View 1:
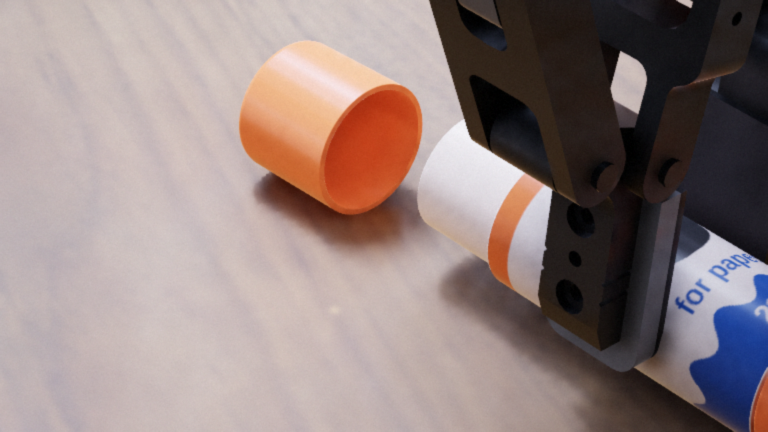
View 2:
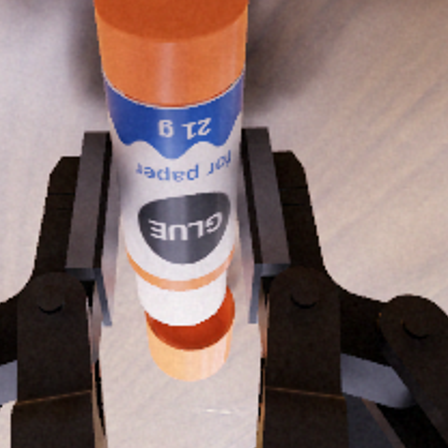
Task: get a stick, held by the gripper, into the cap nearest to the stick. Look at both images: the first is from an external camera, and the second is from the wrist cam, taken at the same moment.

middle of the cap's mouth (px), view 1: (372, 149)
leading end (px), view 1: (463, 170)
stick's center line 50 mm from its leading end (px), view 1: (658, 291)
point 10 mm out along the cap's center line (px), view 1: (407, 169)
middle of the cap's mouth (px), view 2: (189, 306)
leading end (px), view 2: (181, 285)
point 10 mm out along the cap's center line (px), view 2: (189, 291)
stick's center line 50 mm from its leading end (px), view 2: (177, 169)
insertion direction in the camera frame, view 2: [0.01, 0.68, 0.73]
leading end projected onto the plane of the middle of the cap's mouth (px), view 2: (182, 321)
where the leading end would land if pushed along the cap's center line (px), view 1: (382, 125)
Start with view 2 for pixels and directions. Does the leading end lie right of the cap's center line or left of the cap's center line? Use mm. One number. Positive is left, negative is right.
+2
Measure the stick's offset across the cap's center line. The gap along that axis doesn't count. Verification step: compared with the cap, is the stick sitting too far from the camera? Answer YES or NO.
NO
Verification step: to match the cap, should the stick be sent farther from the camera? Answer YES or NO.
YES
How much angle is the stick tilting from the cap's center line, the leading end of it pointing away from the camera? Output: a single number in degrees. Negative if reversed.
-3.3
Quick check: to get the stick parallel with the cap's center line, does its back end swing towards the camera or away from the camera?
towards
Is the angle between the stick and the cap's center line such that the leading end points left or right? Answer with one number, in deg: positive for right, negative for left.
+0.8
